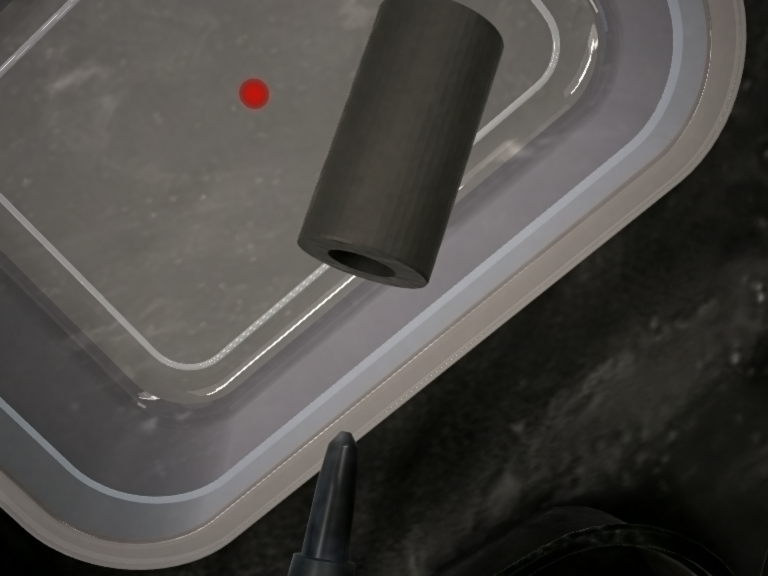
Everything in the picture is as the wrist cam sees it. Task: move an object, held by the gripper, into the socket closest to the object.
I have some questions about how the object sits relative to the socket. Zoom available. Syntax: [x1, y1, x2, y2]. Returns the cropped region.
[210, 186, 600, 576]
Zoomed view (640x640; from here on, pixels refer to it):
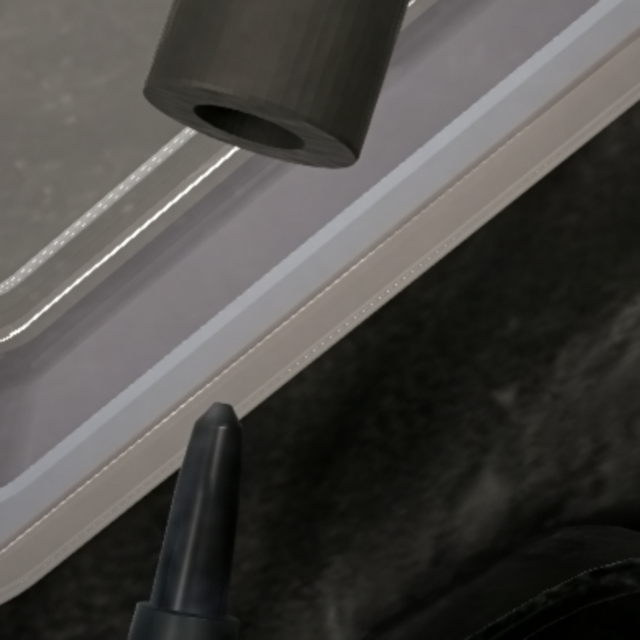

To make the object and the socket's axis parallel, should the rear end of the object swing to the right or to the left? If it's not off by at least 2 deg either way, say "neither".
left

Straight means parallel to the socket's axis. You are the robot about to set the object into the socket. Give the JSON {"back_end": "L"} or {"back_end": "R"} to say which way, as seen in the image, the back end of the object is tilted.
{"back_end": "R"}

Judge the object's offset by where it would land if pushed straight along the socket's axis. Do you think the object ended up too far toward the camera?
Yes

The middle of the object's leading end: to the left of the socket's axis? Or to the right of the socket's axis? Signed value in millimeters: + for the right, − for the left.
7.3

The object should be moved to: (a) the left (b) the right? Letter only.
a

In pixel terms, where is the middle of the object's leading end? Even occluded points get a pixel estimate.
[222, 403]

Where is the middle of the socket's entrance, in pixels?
[248, 127]

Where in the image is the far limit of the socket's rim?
[246, 139]

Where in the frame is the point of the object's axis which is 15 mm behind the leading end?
[200, 538]

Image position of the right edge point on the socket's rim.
[305, 146]

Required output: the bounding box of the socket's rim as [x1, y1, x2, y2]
[192, 104, 305, 149]

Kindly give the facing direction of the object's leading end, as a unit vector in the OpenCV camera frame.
[0.16, -0.97, 0.20]

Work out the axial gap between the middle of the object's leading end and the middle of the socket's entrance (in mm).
32.8 mm

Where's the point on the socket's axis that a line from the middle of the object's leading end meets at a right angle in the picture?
[161, 385]

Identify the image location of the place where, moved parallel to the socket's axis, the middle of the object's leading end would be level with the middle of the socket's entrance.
[311, 133]

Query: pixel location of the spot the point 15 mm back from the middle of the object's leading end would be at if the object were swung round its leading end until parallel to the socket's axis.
[179, 533]

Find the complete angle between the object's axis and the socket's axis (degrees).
9 deg
